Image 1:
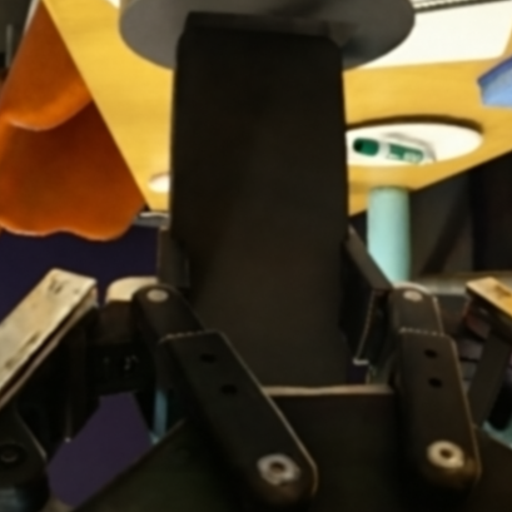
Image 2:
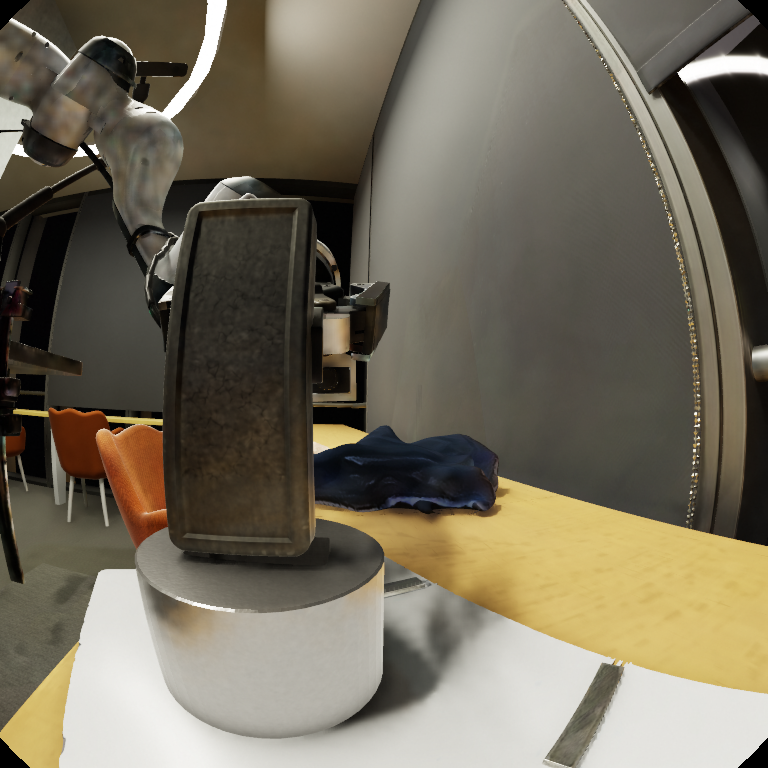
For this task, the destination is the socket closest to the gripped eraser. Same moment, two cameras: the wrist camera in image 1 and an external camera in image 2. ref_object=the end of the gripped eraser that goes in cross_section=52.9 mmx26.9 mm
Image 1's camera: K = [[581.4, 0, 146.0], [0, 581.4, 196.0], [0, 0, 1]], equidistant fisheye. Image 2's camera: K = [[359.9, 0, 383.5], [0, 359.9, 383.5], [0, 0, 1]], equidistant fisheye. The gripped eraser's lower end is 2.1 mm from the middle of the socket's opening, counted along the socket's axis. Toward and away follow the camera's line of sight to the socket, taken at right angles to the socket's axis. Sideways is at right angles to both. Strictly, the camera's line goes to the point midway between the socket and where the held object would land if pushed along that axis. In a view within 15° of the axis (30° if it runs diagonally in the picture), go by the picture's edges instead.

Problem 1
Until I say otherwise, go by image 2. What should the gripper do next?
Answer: Swing the gripped eraser's rear end 2 degrees toward the camera, pivoting on its leading end. Shift the gripped eraser 5 mm right and 4 mm away from the camera. Then push it straight in.
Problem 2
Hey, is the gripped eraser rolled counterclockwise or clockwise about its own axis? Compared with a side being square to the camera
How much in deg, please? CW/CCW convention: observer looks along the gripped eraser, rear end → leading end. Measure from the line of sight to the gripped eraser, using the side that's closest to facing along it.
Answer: 14 degrees clockwise
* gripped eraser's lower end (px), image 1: [253, 46]
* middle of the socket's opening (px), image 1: [267, 35]
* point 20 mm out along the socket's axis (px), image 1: [270, 94]
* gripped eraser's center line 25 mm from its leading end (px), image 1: [255, 119]
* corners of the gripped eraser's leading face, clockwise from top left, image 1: [185, 23], [333, 34], [311, 66], [179, 57]
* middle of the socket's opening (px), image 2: [258, 547]
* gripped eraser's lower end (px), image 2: [245, 546]
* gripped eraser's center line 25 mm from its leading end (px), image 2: [241, 480]
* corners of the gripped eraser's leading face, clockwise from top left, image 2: [175, 553], [199, 532], [310, 536], [306, 560]
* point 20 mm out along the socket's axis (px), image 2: [256, 497]
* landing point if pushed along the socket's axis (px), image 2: [246, 551]
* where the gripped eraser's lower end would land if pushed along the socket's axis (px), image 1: [253, 40]
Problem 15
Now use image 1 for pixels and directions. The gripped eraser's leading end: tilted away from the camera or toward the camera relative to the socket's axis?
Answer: away
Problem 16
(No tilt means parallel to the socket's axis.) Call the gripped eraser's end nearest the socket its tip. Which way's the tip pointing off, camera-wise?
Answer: Away from the camera.
